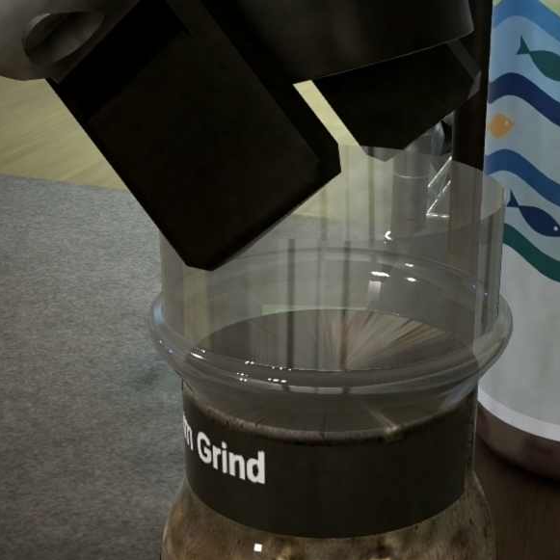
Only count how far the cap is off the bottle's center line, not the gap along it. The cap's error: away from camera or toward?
Away from the camera.
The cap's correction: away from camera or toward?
Toward the camera.
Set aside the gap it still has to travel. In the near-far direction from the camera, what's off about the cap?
It's too far from the camera.
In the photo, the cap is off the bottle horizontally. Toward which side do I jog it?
The right side
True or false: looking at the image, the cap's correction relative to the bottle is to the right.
True
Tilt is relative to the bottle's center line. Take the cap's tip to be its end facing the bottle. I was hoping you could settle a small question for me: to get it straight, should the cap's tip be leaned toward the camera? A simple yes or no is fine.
No
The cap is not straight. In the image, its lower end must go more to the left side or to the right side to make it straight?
left
